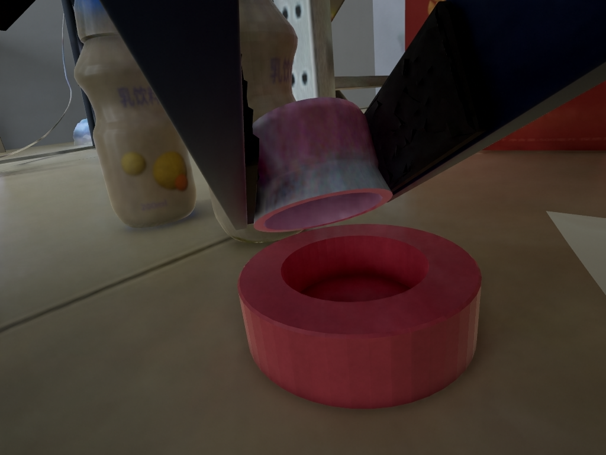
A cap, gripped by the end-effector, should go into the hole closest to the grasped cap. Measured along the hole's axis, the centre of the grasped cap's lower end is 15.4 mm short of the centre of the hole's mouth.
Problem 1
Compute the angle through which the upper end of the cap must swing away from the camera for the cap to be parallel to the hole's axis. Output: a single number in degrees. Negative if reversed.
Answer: -29
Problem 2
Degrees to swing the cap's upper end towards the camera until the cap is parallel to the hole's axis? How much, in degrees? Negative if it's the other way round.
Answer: 29
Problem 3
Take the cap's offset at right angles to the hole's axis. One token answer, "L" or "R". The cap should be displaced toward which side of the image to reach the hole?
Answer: R
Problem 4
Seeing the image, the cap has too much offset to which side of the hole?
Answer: The left
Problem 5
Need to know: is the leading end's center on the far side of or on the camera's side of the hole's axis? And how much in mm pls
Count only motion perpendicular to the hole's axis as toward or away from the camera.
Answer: Far side, 0.4 mm
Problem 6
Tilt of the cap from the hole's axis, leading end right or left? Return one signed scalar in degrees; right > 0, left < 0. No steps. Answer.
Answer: 9
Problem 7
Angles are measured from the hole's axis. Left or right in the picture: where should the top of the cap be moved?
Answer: Right
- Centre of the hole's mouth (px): [352, 262]
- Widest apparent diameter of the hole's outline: 148 px
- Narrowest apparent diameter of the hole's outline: 66 px
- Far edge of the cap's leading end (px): [330, 223]
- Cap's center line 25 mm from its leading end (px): [303, 131]
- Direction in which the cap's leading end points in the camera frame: [0.21, 0.96, -0.18]
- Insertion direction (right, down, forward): [0.11, 0.94, 0.33]
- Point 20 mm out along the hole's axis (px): [347, 195]
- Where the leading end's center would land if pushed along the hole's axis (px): [327, 263]
